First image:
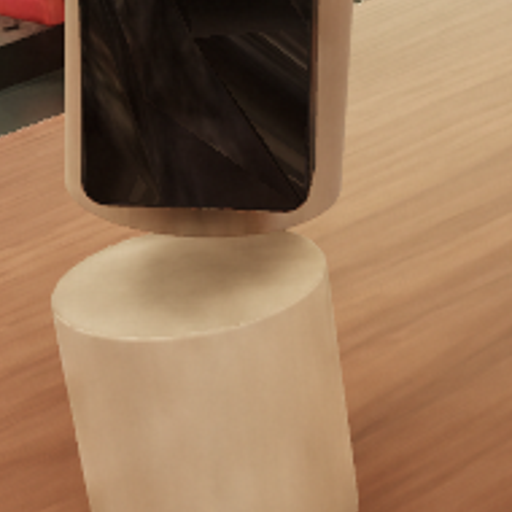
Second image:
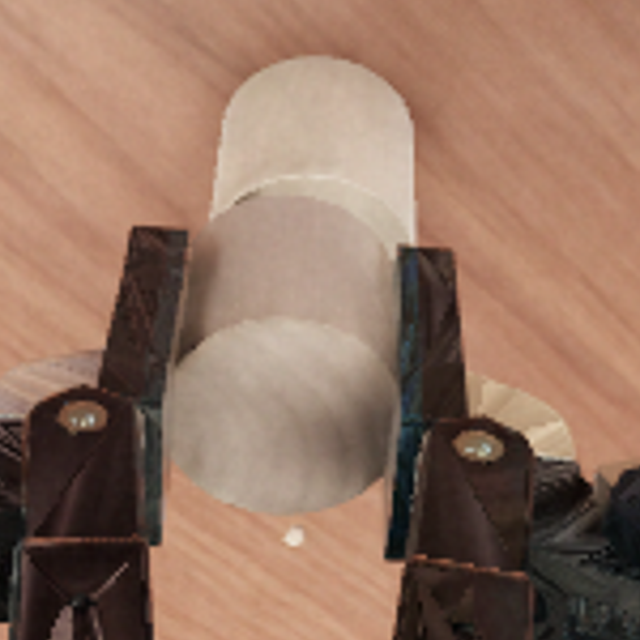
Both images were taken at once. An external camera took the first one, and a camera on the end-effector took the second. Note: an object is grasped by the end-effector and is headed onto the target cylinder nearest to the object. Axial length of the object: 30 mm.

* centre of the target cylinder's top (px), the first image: (188, 275)
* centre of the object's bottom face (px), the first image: (203, 182)
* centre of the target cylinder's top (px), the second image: (310, 261)
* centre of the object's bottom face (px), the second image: (287, 288)
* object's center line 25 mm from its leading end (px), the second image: (281, 398)
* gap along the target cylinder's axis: 9.0 mm
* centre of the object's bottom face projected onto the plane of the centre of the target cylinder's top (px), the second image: (290, 245)
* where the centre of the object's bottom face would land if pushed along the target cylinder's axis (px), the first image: (215, 262)
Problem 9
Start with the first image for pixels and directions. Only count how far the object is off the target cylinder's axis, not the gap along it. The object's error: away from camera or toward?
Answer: Away from the camera.
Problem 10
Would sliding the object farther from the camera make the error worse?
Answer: Yes
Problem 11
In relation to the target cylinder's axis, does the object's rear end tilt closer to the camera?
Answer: yes
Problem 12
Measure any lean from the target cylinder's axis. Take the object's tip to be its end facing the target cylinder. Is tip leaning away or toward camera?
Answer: away
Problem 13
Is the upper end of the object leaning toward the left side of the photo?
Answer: No
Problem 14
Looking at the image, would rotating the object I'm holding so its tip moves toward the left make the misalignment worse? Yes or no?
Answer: Yes
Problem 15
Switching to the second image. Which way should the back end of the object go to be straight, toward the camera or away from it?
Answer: Away from the camera, by 10°.
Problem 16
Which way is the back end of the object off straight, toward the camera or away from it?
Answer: Toward the camera, by 10°.
